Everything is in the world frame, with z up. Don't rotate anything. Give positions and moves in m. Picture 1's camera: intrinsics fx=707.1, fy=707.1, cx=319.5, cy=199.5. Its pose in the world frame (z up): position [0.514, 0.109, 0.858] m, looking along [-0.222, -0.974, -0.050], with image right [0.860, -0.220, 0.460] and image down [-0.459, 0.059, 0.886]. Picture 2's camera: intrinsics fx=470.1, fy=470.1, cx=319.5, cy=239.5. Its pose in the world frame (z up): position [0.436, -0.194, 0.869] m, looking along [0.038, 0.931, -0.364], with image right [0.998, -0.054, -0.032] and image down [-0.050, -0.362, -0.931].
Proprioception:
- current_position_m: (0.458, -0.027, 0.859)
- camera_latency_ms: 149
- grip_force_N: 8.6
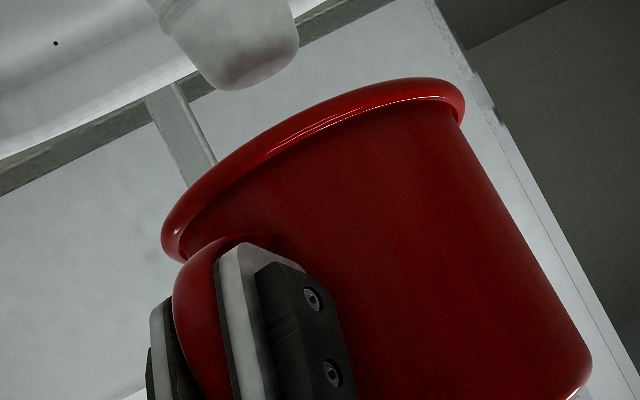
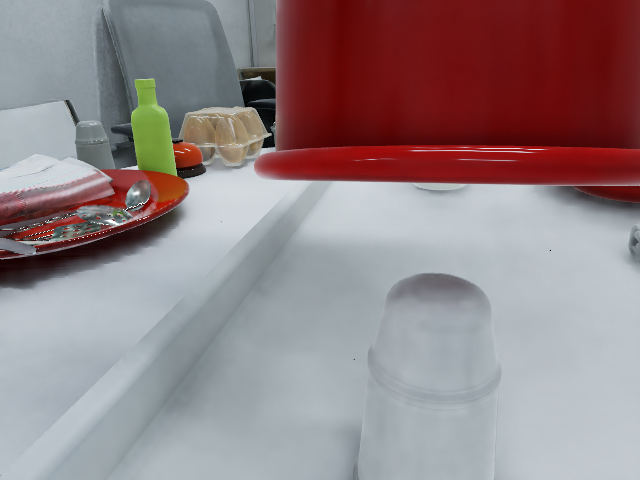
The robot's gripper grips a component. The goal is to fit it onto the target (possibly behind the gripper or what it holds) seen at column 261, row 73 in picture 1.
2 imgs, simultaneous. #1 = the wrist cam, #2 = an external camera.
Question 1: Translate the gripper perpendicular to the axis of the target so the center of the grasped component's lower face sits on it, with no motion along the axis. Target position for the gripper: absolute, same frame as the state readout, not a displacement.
(0.459, -0.024, 0.859)
